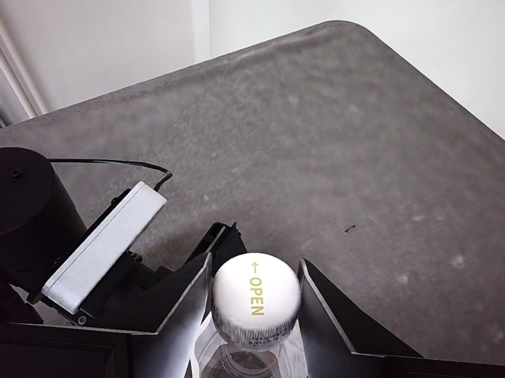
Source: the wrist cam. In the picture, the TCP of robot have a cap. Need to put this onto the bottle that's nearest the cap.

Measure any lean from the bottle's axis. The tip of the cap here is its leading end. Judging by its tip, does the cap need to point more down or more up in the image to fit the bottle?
up
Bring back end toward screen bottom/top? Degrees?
Toward screen bottom, 13.7°
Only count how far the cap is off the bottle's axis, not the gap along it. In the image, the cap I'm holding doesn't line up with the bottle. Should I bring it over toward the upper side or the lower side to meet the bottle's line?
lower
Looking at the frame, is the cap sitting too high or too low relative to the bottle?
Too high
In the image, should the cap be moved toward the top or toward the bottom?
Bottom
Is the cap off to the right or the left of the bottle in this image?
The left
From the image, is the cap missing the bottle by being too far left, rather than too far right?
Yes
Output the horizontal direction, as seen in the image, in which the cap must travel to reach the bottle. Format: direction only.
right
